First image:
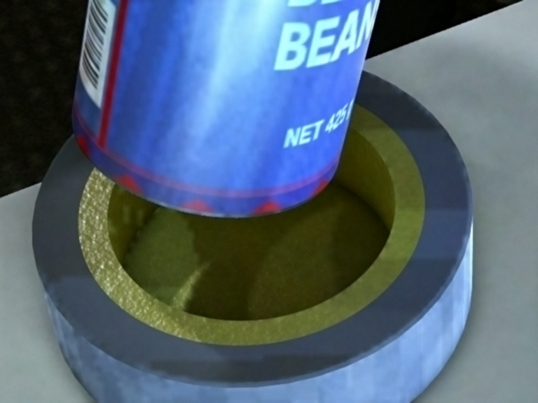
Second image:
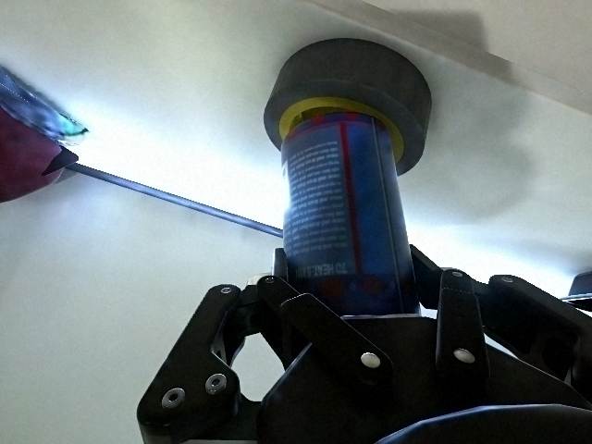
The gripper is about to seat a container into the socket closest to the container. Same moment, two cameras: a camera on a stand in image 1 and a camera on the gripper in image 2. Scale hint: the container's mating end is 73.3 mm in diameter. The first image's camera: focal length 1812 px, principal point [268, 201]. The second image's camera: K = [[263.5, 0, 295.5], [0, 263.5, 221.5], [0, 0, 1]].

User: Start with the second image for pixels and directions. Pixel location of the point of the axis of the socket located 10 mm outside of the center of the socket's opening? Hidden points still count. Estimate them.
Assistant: [334, 155]
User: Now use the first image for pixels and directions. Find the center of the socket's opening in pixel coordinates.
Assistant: [250, 205]
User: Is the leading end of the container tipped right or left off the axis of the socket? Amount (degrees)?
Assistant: Left, 16.2 deg
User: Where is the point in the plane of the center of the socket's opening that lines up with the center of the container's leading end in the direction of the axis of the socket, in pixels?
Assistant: [211, 172]
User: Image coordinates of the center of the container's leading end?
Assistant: [205, 136]
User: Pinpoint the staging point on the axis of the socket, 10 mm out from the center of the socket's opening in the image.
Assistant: [247, 181]
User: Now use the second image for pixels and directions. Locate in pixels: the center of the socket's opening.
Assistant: [338, 144]
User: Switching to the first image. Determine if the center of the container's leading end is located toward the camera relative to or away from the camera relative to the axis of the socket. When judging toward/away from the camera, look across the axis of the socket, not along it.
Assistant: Away
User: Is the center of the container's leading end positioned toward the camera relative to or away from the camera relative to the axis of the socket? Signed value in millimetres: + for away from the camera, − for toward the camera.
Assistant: 14
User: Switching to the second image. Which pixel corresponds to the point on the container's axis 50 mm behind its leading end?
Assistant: [340, 216]
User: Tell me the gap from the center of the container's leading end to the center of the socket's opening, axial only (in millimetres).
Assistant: 15 mm
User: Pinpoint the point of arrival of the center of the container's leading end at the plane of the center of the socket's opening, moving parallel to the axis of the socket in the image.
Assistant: [339, 130]
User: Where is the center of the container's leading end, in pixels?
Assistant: [333, 147]
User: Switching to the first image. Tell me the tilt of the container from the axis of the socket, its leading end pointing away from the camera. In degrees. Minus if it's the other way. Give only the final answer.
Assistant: -10.6
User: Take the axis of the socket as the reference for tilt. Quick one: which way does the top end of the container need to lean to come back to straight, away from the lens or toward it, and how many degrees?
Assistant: Toward the lens, 10.6°
